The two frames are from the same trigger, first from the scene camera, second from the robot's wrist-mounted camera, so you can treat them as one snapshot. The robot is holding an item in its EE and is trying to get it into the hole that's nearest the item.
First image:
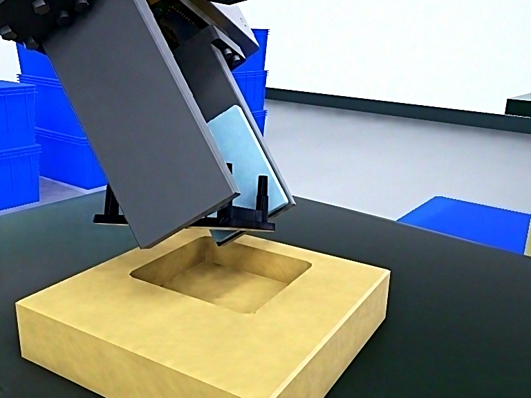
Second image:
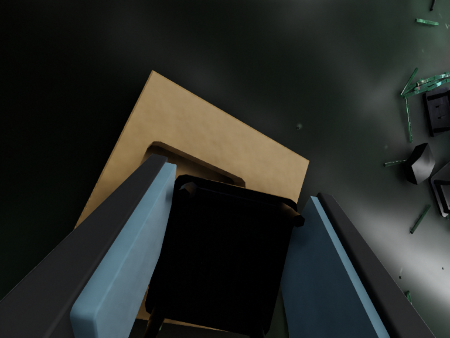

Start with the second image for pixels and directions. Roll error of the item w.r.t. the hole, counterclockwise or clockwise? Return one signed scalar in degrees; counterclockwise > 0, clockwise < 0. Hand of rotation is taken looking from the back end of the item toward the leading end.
9

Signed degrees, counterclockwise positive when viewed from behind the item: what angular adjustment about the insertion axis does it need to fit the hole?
-9

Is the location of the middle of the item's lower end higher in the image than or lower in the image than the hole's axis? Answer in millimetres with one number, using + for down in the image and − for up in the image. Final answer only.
8.8

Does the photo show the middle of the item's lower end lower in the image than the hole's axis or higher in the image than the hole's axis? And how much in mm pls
8.8 mm lower

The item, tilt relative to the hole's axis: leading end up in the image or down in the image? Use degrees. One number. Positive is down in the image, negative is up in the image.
-2

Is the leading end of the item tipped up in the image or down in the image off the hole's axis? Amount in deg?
2° up

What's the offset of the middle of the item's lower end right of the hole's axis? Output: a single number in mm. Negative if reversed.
9.2

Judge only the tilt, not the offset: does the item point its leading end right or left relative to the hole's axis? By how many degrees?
21° right
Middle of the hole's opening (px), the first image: (223, 268)
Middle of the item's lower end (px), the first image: (189, 227)
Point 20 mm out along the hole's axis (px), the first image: (224, 211)
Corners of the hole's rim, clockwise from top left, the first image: (124, 274), (205, 234), (316, 263), (249, 316)
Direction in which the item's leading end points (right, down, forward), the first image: [-0.04, 1.00, -0.07]
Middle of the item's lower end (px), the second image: (221, 253)
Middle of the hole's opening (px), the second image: (181, 218)
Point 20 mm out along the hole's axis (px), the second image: (196, 230)
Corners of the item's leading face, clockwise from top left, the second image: (176, 171), (297, 200), (265, 333), (143, 307)
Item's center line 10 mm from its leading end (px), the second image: (222, 267)
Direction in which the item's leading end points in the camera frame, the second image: [-0.04, 0.00, 1.00]
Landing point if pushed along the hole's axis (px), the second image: (204, 239)
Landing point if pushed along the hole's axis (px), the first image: (189, 278)
